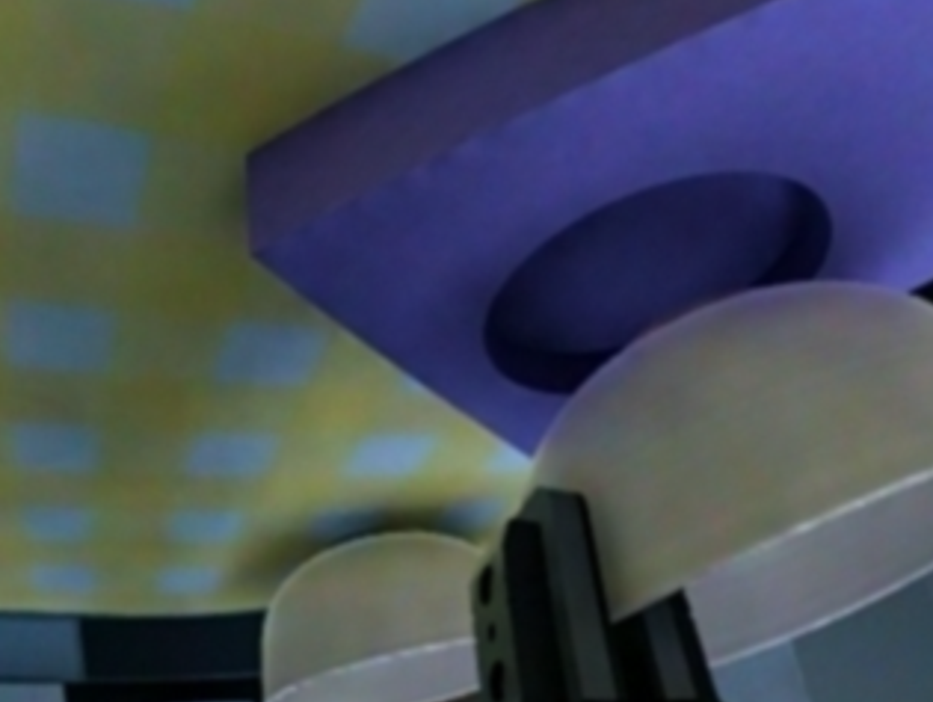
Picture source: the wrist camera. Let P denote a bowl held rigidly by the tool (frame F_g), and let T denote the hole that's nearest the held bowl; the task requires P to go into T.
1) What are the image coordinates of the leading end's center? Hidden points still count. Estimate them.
[709, 351]
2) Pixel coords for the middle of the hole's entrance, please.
[664, 299]
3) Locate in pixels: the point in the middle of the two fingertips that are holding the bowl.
[570, 556]
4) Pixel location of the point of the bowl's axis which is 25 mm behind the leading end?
[752, 447]
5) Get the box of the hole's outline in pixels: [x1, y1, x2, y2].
[483, 172, 831, 394]
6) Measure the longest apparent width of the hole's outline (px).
370
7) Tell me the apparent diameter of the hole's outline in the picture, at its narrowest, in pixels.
185
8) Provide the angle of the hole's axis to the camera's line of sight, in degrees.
61
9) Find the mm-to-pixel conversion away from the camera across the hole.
2.1
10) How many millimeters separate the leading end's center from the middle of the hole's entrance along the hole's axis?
15 mm
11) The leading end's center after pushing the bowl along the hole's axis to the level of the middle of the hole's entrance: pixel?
[686, 299]
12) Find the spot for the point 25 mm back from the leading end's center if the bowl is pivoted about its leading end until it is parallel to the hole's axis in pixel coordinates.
[753, 448]
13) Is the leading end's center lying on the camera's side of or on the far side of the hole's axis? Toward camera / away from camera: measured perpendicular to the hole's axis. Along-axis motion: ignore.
far side
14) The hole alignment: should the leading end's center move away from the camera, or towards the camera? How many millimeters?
4 mm towards
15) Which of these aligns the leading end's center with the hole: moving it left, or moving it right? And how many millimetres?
5 mm left
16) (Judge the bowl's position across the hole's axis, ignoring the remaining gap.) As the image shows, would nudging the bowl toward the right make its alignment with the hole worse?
Yes
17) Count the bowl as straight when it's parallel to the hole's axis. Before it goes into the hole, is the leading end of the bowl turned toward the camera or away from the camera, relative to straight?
away
